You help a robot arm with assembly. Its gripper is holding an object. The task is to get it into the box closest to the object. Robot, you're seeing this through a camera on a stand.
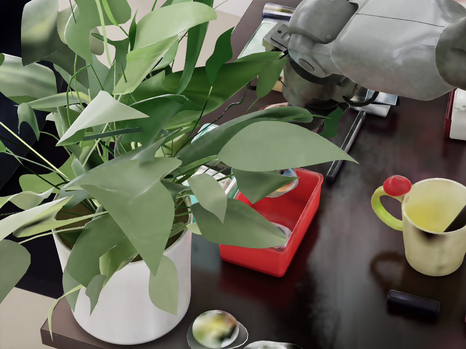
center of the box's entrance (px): x=270, y=202
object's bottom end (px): x=273, y=177
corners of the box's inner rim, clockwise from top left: x=258, y=157, x=321, y=175, x=282, y=250, x=217, y=230
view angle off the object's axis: 40 degrees
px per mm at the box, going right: 0.8
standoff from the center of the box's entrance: 6.9 mm
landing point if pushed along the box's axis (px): x=273, y=181
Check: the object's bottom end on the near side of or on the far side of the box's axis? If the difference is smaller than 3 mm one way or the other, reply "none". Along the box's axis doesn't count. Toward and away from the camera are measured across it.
far side
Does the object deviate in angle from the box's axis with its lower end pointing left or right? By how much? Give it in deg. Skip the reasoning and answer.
6 degrees left
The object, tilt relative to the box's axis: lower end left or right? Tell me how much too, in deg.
6 degrees left
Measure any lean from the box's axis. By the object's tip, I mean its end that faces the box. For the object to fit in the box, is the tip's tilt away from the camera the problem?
Yes
